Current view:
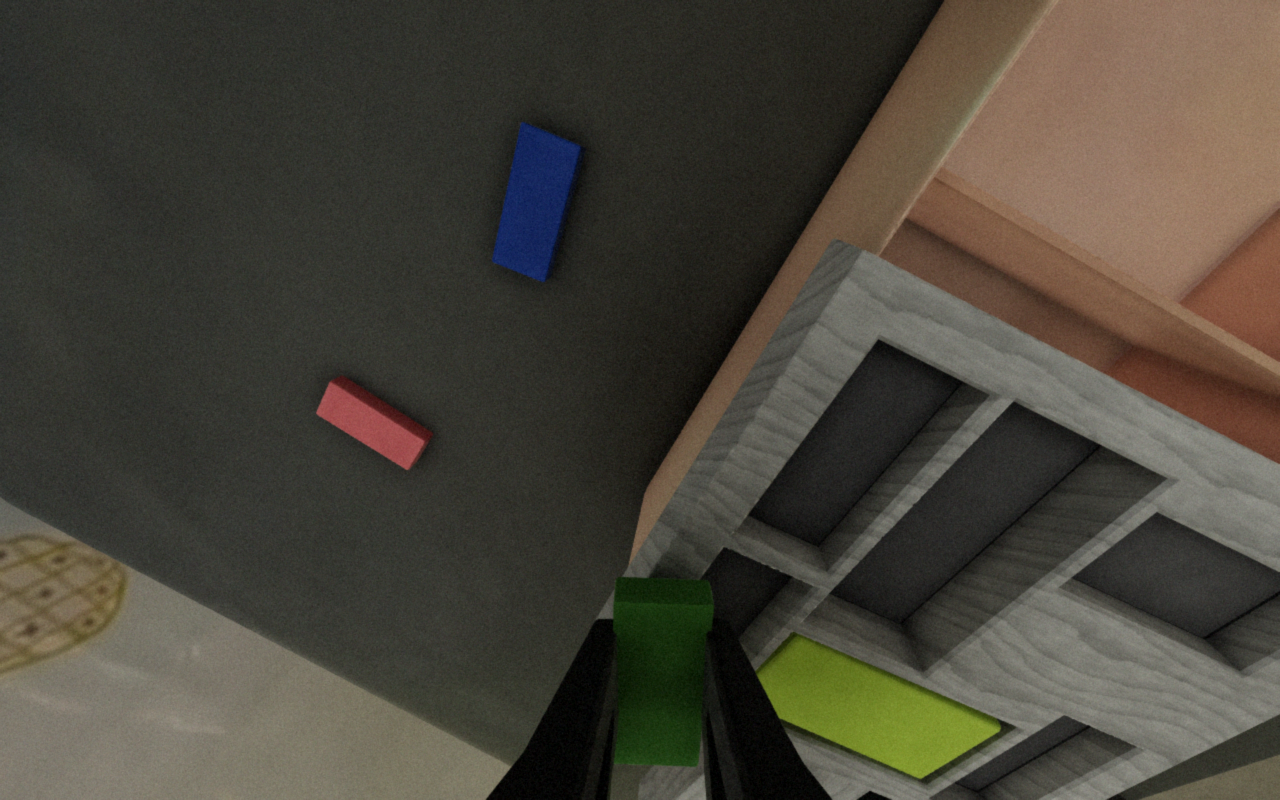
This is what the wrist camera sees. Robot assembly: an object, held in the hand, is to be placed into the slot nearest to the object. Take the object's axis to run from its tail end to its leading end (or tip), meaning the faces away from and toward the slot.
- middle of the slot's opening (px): [716, 633]
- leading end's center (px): [658, 659]
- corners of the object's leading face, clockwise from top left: [615, 574], [709, 578], [695, 733], [612, 730]
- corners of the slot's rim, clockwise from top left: [724, 548], [816, 589], [710, 701], [632, 669]
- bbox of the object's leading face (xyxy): [612, 574, 709, 733]
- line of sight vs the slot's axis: 52 degrees
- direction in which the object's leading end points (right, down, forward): [0.01, -0.30, 0.95]
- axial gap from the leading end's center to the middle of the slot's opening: 7.8 mm
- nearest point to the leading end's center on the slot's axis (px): [718, 665]
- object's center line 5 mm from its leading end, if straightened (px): [656, 682]
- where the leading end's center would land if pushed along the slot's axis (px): [660, 628]
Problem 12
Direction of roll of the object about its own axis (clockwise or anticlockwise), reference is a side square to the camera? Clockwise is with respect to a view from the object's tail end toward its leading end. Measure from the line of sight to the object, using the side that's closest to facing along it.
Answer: clockwise
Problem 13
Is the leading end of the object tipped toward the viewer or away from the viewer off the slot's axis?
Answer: away
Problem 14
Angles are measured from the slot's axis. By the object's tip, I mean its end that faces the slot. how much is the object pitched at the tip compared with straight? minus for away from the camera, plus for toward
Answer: -8°
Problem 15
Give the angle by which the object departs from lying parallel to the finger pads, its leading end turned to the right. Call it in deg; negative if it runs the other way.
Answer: -2
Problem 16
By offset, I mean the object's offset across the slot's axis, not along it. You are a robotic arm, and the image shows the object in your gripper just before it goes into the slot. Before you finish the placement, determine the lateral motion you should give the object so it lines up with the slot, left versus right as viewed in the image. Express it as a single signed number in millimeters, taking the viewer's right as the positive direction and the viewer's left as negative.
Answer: +12.9 mm
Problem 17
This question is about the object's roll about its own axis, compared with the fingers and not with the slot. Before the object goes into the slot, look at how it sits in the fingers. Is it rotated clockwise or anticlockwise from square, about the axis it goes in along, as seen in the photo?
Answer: It's rotated clockwise from square.
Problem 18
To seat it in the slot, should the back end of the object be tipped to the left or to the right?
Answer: left
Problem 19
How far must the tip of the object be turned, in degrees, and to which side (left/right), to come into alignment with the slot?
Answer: 6 degrees, right
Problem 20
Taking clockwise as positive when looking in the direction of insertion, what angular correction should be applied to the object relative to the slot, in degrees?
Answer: 23°
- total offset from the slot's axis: 12.9 mm
